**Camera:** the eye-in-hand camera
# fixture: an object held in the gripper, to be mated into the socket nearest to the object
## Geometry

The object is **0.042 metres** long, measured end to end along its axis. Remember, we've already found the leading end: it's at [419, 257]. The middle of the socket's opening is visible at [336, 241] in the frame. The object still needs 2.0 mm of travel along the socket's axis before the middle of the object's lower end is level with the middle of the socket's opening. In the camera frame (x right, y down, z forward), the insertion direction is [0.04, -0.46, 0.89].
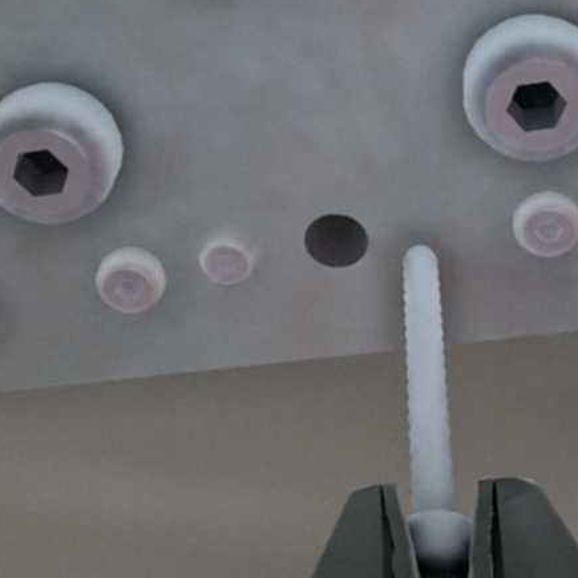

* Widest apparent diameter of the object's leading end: 35 px
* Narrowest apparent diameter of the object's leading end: 29 px
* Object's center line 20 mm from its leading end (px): [427, 392]
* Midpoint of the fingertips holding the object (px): [436, 564]
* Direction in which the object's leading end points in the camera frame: [-0.02, -0.44, 0.90]
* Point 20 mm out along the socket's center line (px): [317, 375]
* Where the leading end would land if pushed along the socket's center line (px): [420, 245]
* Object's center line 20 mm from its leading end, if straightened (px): [414, 396]
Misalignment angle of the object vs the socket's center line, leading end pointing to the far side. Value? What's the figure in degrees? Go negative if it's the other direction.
+1
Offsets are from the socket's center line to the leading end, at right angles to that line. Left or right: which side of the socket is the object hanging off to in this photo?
right
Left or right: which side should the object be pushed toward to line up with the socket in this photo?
left
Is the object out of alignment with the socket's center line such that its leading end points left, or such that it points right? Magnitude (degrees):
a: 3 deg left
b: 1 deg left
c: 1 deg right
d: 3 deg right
a
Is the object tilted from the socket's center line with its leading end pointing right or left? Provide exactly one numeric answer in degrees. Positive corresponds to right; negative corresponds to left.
-3
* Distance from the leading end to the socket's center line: 0.0081 m
